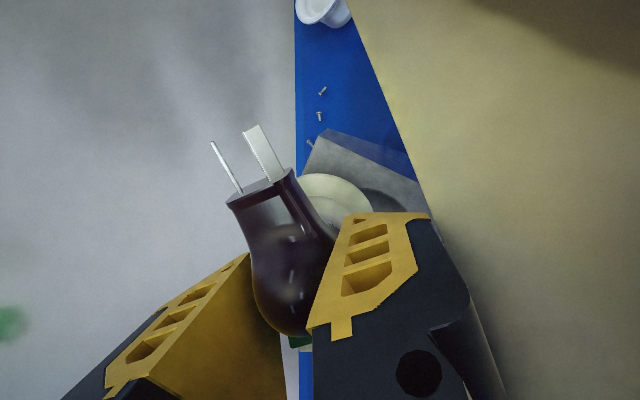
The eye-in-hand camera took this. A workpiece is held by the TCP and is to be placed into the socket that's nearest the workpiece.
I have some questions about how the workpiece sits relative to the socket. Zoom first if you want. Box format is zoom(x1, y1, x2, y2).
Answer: zoom(220, 50, 570, 400)
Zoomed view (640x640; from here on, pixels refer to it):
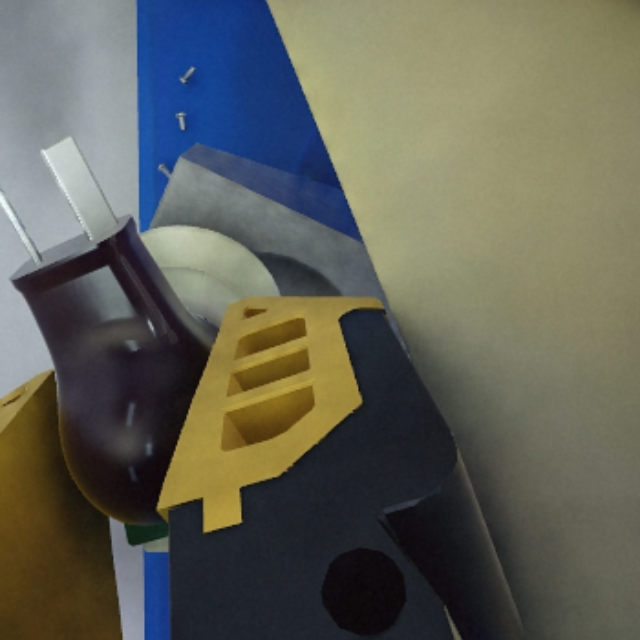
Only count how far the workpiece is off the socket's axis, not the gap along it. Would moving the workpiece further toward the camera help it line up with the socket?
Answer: No
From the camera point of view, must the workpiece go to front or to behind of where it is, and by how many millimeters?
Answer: To behind, 2.4 mm
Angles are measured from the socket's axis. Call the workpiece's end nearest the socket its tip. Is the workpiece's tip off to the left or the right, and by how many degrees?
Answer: The left, 5.4°
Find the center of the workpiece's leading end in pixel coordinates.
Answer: [183, 320]
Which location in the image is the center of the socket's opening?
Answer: [256, 346]
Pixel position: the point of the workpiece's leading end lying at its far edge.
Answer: [158, 400]
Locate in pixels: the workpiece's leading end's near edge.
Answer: [211, 228]
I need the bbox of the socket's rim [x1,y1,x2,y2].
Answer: [160, 252, 359, 431]
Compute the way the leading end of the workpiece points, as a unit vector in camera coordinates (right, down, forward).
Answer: [0.12, -0.38, 0.92]
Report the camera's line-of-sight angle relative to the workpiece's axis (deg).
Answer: 27.3°
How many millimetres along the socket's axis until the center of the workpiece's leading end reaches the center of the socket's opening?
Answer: 4.4 mm
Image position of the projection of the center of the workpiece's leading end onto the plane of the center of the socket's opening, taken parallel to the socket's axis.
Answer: [187, 313]
